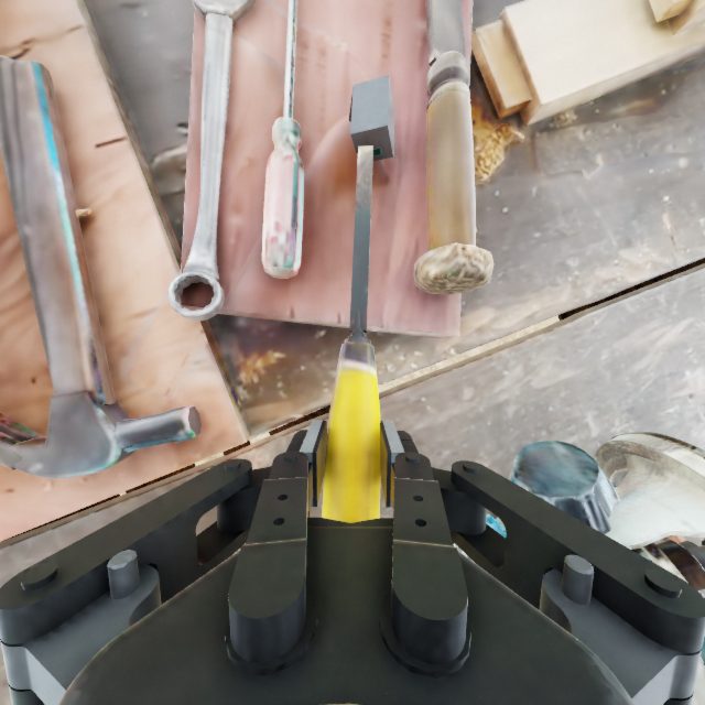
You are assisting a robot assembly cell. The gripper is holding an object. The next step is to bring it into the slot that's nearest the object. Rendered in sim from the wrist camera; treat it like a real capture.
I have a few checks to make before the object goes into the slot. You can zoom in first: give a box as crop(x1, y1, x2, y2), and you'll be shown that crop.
crop(300, 100, 420, 220)
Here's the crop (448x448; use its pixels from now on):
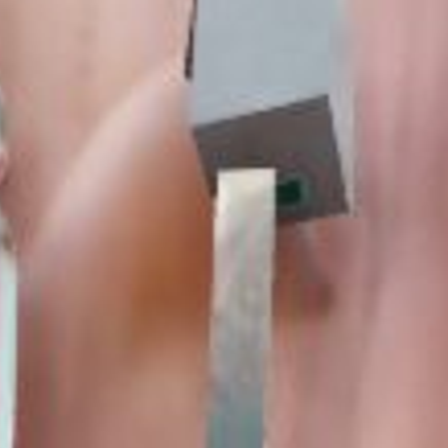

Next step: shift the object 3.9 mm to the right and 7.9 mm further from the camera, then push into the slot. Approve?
No. Tilt the object's rear end 5 deg nearer to the camera, pivoting on its leading end. Roll it 11 deg anticlockwise, as seen from its rear end. Then make that move, and guide it straight in.

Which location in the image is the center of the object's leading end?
[247, 172]

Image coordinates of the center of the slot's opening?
[270, 197]

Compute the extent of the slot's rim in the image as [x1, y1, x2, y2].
[237, 179, 303, 215]

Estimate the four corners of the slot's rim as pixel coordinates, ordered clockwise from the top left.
[237, 193], [298, 179], [303, 202], [243, 215]

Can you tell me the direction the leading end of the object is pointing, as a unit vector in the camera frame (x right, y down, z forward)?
[0.04, -0.98, 0.18]

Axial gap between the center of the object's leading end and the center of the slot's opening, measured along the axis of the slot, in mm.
4.1 mm

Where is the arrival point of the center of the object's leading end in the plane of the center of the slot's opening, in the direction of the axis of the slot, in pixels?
[248, 151]

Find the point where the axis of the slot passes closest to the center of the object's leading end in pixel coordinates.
[269, 218]

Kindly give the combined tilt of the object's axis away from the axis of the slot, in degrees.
5 deg
